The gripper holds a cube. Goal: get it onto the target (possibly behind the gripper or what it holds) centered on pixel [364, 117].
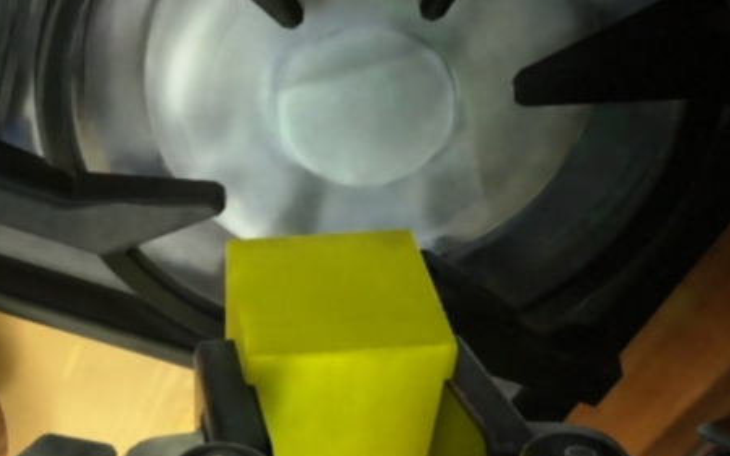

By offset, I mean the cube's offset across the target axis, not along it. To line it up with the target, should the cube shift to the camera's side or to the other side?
the camera's side
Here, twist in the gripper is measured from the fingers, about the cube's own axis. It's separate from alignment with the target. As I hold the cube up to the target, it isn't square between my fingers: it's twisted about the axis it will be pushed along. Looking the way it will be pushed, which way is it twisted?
Counterclockwise
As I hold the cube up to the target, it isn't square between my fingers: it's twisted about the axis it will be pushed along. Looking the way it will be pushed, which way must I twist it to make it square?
Clockwise
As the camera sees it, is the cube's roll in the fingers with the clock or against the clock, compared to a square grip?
against the clock
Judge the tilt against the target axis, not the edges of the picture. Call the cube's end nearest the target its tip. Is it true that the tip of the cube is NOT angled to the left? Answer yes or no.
no
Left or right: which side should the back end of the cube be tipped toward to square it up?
Left
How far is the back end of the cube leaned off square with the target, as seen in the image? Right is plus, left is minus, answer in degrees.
10°
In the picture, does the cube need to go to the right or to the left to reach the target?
It needs to go to the right.
